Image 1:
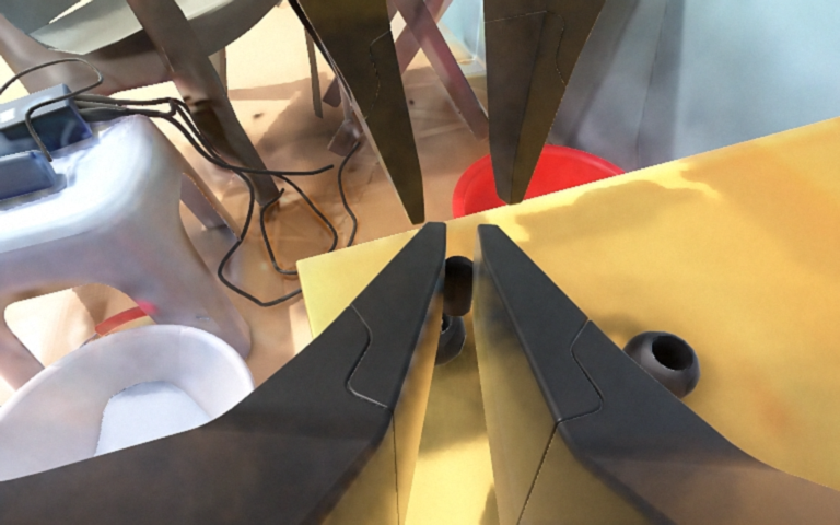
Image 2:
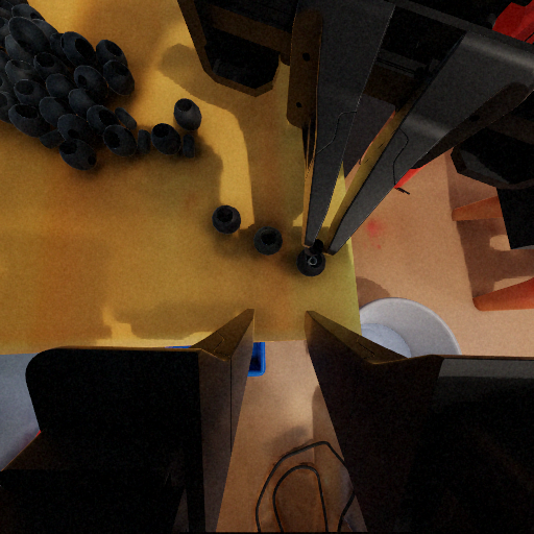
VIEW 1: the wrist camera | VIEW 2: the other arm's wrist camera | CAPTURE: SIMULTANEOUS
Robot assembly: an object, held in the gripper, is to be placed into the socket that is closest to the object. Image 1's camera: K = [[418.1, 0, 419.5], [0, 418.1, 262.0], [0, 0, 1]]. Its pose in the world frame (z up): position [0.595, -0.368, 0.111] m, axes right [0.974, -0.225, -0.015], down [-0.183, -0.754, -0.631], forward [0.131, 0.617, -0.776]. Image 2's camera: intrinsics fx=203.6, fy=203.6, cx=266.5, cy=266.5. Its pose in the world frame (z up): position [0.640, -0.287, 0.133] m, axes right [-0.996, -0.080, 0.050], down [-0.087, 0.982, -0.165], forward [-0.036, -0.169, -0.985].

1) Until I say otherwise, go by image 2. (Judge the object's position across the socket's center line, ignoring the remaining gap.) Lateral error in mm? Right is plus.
-4 mm
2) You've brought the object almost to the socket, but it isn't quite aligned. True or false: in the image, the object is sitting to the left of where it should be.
True
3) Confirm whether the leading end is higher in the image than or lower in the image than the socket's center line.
Higher
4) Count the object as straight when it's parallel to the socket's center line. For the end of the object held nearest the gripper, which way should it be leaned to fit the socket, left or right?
right
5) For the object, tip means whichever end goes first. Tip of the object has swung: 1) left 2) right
2
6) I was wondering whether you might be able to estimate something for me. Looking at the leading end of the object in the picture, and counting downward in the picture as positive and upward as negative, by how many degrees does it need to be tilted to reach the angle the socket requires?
+9.6°
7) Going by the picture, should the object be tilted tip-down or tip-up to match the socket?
tip-down
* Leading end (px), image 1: (455, 306)
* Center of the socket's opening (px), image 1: (433, 318)
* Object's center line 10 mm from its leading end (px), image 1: (457, 274)
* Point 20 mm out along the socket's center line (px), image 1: (434, 270)
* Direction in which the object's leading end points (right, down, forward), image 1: [-0.01, 0.76, 0.65]
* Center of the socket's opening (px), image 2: (314, 259)
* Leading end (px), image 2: (311, 249)
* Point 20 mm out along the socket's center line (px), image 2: (325, 251)
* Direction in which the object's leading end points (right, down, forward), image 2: [0.03, 0.00, 1.00]
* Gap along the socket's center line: 9 mm
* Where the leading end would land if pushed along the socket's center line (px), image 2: (306, 253)
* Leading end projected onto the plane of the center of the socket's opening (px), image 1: (453, 326)
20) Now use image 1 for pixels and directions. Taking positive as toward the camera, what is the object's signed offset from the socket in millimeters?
+2 mm
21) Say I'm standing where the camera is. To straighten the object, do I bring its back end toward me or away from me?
Toward
